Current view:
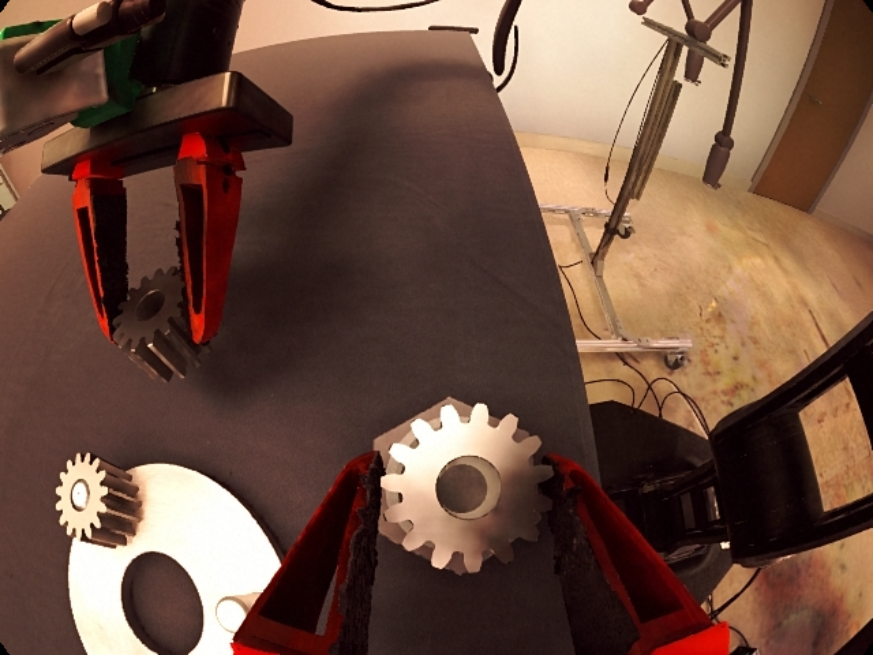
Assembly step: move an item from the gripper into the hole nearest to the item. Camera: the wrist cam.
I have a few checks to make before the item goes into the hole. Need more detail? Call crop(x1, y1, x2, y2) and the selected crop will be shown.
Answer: crop(360, 415, 600, 655)
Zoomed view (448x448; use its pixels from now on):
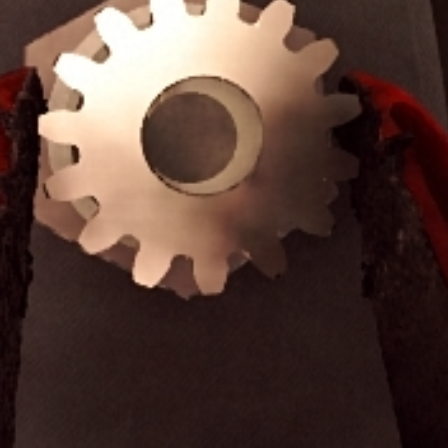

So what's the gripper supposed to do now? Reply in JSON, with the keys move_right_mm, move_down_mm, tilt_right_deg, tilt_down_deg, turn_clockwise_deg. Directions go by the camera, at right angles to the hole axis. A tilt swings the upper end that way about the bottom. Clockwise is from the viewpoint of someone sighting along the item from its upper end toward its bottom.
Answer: {"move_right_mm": -0.6, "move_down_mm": -6.4, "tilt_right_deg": 1, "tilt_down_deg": -10, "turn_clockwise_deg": 0}

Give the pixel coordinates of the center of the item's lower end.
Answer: (190, 137)

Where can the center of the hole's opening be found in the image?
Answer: (178, 124)

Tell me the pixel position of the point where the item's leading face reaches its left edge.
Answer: (58, 136)

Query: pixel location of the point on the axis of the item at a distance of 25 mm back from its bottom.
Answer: (203, 135)

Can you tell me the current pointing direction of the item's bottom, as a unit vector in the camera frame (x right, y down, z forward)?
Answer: [0.00, 0.43, 0.90]

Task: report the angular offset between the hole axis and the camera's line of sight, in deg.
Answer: 12°

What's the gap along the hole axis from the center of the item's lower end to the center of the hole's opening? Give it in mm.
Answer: Hard to tell from nearly end-on: roughly 16 to 31 mm. A look from the side would settle it.

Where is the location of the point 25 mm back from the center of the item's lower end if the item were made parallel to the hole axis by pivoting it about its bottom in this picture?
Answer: (206, 103)

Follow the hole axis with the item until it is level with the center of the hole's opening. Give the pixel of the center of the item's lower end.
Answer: (181, 156)
